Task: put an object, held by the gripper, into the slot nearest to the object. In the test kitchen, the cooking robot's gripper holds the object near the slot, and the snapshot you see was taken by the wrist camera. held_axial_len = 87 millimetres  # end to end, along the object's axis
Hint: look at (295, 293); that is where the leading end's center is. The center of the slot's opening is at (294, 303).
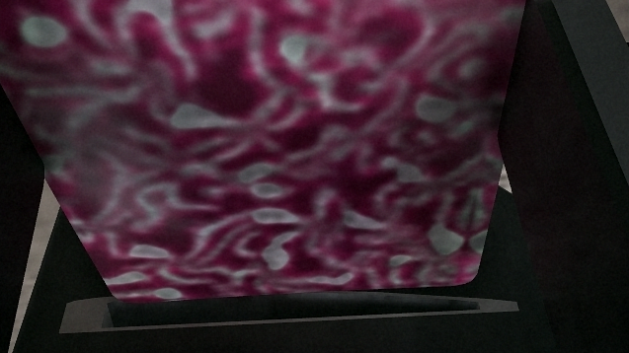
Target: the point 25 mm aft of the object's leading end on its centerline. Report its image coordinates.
(281, 199)
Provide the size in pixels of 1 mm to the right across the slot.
5.8
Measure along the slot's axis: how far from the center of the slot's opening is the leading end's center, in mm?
6.0 mm
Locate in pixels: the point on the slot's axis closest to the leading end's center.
(294, 282)
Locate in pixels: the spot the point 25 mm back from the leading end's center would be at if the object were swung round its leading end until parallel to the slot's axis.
(296, 183)
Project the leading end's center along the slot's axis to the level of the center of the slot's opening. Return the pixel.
(295, 314)
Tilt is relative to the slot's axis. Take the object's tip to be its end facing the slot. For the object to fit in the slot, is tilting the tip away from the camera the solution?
No
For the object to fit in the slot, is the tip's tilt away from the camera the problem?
Yes
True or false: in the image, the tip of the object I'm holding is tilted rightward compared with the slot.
True
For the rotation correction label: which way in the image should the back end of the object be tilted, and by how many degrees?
Right, 4.7°
